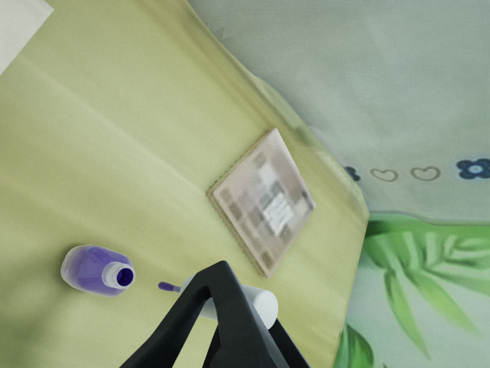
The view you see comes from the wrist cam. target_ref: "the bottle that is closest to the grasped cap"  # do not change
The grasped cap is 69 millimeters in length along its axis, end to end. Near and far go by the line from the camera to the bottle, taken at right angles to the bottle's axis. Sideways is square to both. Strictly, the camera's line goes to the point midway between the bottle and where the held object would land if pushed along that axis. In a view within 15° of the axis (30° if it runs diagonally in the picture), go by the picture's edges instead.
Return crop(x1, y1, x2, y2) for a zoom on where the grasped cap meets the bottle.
crop(100, 220, 200, 320)
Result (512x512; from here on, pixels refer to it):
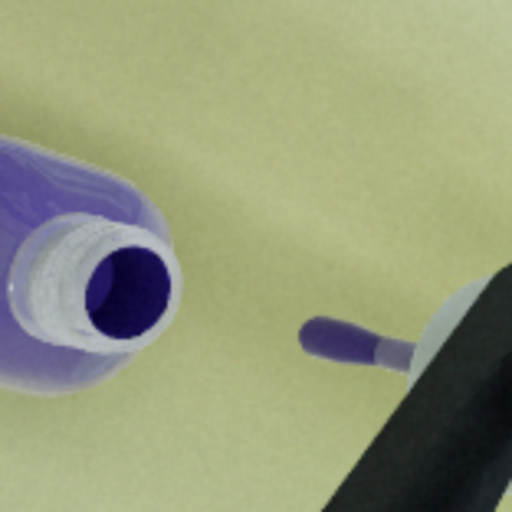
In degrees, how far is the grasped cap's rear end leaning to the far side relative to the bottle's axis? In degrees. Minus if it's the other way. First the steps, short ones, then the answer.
Leading end at (311, 334)
10 mm back along its center line: (371, 349)
If it were straight, that would be at (371, 349)
The difference has a component of 0.0 px to the near side
At about 9.1 px/mm, that's 0.0 / 9.1 = 0.0 mm
Its rear end leans asin(0.0 / 10) = 0° that way
Final answer: 0
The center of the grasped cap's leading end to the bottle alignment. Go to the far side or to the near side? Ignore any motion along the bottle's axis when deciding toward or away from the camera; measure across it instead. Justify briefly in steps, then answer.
Leading end at (311, 334), bottle at (129, 292)
Gap along the axis ≈ 23.9 mm
Pushed straight in, it lands at (185, 303)
Its miss has a component of 56.5 px to the far side
Scale that way ≈ 8.8 px/mm
Offset = 56.5 / 8.8 = 6.4 mm
Final answer: near side
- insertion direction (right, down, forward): [-0.70, 0.06, 0.71]
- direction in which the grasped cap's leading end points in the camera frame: [-0.70, 0.06, 0.71]
